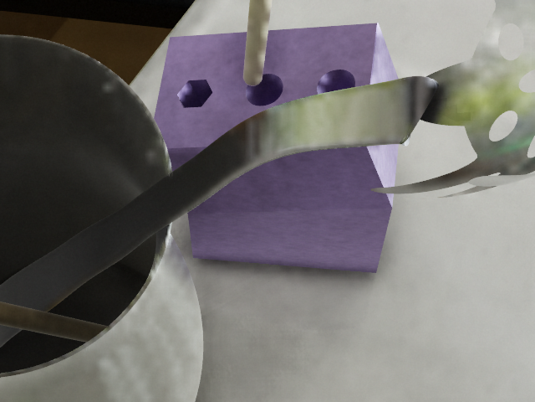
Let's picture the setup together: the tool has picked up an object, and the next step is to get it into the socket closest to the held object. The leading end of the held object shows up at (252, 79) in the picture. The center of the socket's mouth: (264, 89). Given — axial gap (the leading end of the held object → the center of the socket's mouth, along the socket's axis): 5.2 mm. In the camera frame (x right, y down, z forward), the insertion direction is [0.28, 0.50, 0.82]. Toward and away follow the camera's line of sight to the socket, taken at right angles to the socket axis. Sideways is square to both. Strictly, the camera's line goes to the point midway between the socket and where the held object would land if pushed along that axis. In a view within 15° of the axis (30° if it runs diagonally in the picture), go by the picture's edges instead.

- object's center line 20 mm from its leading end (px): (256, 40)
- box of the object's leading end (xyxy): [242, 71, 261, 87]
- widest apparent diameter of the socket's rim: 39 px
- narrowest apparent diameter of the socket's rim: 30 px
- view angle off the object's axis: 31.4°
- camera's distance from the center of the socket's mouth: 42.2 cm
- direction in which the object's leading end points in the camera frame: [-0.06, 0.45, 0.89]
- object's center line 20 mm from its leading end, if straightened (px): (231, 37)
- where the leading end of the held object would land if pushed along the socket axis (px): (257, 90)
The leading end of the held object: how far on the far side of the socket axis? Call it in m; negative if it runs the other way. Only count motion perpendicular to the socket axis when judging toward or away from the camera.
+0.0010
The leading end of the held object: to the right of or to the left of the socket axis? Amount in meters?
0.0017 m left
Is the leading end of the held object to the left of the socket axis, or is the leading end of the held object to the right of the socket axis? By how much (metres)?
0.0017 m left
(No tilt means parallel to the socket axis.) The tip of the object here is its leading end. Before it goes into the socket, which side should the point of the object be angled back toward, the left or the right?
It should be angled back toward the right.
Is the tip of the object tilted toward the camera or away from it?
away
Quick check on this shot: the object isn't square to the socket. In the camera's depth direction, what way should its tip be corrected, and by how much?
Toward the camera, 12.3°
